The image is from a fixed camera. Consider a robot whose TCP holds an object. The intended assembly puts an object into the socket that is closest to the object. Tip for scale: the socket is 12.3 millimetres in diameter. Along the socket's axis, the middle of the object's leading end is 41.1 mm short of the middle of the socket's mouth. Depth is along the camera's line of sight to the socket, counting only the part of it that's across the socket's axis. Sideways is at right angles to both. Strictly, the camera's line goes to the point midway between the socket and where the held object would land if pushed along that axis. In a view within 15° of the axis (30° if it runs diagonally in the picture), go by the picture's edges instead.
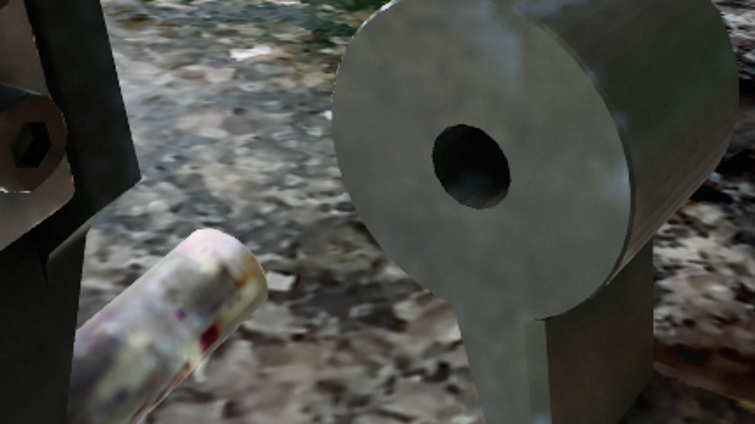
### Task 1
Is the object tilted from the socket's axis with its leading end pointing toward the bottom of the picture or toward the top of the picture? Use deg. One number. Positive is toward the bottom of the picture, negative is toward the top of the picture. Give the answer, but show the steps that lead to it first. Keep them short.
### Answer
Leading end at [234, 264]
20 mm back along its center line: [83, 398]
If it were straight, that would be at [73, 366]
The difference has a component of 31.7 px toward the bottom of the picture
At about 11.43 px/mm, that's 31.7 / 11.43 = 2.8 mm
Its back end leans asin(2.8 / 20) = 8° that way, so its leading end points toward the top of the picture
Final answer: -8
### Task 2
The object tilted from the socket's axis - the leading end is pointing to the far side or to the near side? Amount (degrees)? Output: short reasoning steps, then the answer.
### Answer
If it were straight, the object would be seen about 54° from end-on
It's seen about 62° from end-on
Its back end leans 62 - 54 = 8° to the far side, so its leading end points to the near side
Final answer: near side, 8 deg
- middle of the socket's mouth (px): [470, 167]
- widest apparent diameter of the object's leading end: 98 px
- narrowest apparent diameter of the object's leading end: 47 px
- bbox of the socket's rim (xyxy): [431, 123, 510, 209]
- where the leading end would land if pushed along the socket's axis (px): [455, 123]
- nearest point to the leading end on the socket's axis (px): [258, 318]
